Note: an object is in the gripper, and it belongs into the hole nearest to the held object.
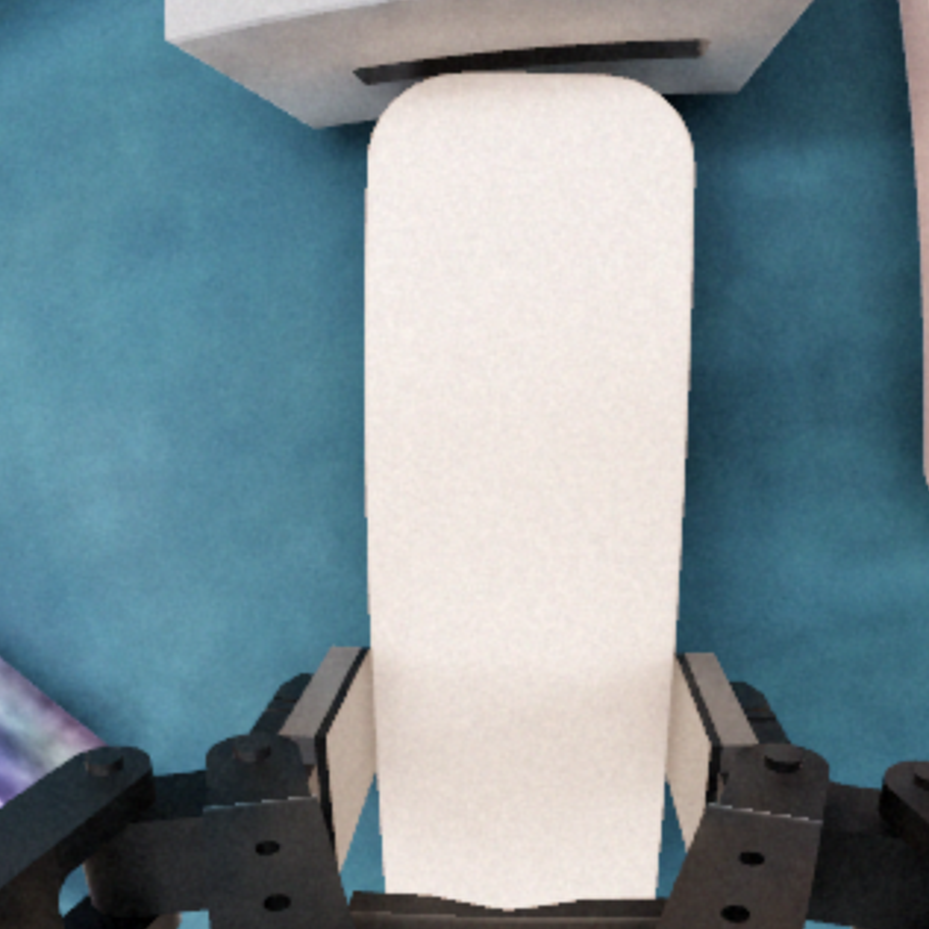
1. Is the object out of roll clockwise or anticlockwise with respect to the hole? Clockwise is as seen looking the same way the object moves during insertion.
Clockwise
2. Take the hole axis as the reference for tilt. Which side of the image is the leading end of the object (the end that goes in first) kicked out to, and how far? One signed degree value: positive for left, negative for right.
-5.4°
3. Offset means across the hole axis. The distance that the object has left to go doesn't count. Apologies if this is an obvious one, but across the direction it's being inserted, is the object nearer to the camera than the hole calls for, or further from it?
further
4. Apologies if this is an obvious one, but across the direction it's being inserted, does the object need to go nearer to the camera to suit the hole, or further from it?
nearer
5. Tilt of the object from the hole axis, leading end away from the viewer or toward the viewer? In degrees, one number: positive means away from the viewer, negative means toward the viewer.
+1.8
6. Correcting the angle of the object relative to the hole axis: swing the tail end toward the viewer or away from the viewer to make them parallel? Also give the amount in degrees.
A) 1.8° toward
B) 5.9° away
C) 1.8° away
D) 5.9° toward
C
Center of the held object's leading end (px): (532, 77)
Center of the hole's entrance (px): (531, 57)
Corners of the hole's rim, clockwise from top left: (350, 69), (712, 39), (702, 57), (366, 85)
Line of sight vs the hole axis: 74.6°
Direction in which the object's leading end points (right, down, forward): [0.02, -0.96, -0.26]
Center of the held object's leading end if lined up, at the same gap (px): (533, 72)
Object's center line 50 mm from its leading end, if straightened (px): (556, 386)
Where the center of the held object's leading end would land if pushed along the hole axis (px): (531, 62)
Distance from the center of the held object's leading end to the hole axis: 3 mm
